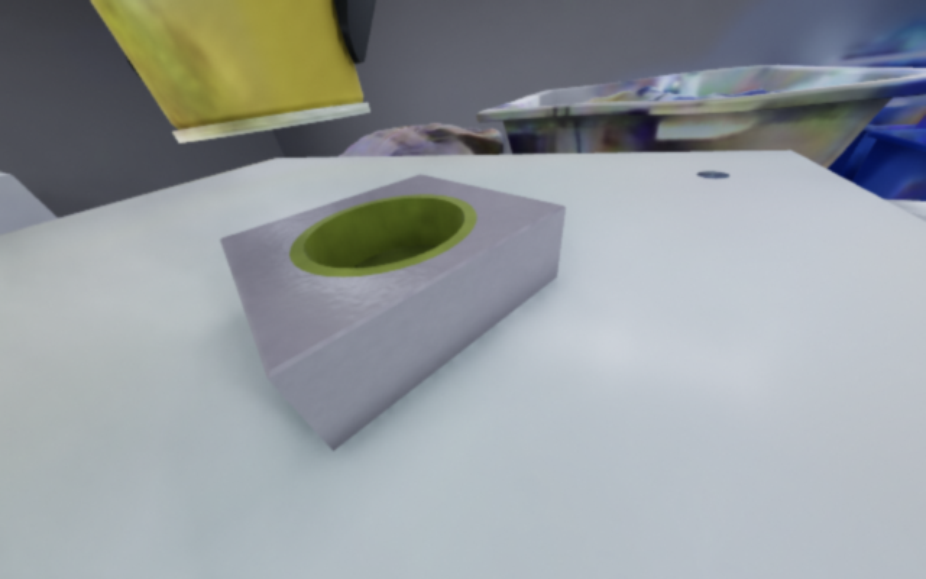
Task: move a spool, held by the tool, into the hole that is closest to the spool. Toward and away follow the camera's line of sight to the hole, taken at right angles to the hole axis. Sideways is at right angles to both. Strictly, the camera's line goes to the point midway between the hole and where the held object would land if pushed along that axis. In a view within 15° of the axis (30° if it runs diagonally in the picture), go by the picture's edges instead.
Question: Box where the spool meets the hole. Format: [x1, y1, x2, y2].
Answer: [120, 0, 540, 420]
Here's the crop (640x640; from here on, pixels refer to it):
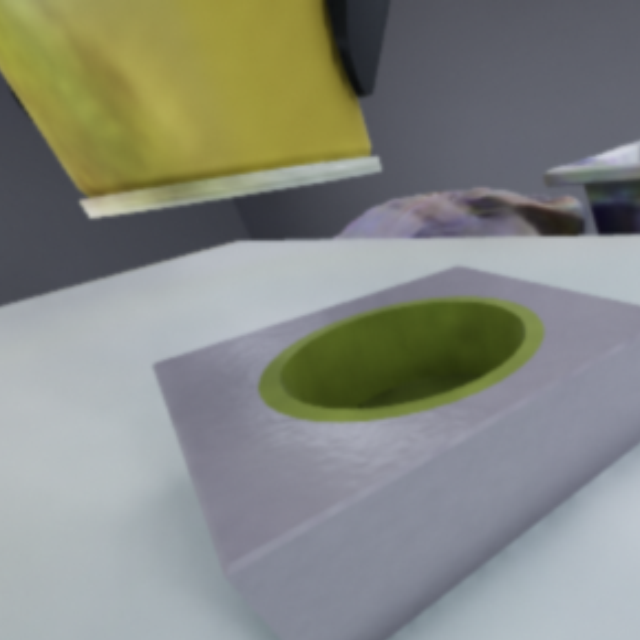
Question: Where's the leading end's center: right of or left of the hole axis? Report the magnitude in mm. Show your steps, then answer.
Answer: Leading end at (252, 191), hole at (407, 343)
Gap along the axis ≈ 24.5 mm
Pushed straight in, it lands at (320, 349)
Its miss has a component of 83.9 px left
Scale that way ≈ 5.88 px/mm
Offset = 83.9 / 5.88 = 14.3 mm
Answer: Left, 14.3 mm
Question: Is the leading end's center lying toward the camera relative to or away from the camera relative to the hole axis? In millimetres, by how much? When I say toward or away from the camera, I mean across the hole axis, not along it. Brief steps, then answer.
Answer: Leading end at (252, 191), hole at (407, 343)
Gap along the axis ≈ 24.5 mm
Pushed straight in, it lands at (320, 349)
Its miss has a component of 16.7 px away from the camera
Scale that way ≈ 2.05 px/mm
Offset = 16.7 / 2.05 = 8.1 mm
Answer: Away, 8.1 mm
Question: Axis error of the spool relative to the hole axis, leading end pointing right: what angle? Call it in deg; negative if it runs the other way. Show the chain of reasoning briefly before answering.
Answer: Leading end at (252, 191)
10 mm back along its center line: (212, 103)
If it were straight, that would be at (213, 102)
The difference has a component of 1.0 px left
At about 8.57 px/mm, that's 1.0 / 8.57 = 0.1 mm
Its back end leans asin(0.1 / 10) = 1° that way, so its leading end points right
Answer: 1
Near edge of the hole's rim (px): (438, 394)
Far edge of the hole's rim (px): (386, 310)
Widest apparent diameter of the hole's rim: 251 px
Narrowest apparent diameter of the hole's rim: 94 px
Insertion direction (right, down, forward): [0.11, 0.79, 0.60]
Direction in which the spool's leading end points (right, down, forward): [0.13, 0.80, 0.59]
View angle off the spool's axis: 89°
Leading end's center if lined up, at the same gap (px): (358, 178)
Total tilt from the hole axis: 2°
